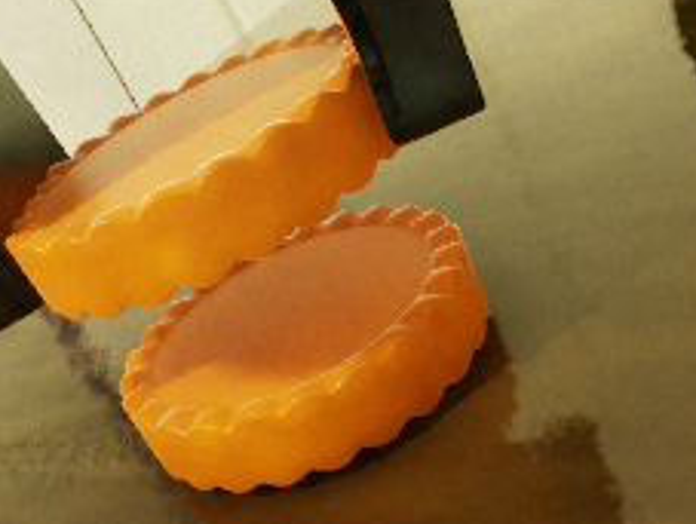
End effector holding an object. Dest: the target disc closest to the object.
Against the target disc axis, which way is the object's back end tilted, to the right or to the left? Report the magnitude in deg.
left, 1 deg
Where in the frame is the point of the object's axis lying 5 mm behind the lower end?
(191, 142)
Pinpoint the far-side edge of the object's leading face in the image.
(198, 151)
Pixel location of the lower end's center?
(223, 196)
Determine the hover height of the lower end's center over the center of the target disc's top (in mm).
11.1 mm
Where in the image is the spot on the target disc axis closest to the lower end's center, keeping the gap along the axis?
(220, 190)
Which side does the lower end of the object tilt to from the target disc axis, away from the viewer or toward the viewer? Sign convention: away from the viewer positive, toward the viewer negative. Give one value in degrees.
1
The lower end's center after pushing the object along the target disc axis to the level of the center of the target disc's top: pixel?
(285, 310)
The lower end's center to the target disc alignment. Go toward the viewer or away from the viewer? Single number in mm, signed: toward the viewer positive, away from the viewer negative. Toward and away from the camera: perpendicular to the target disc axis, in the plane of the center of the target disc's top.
-1.7
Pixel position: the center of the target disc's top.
(282, 302)
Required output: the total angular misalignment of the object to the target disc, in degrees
1 deg
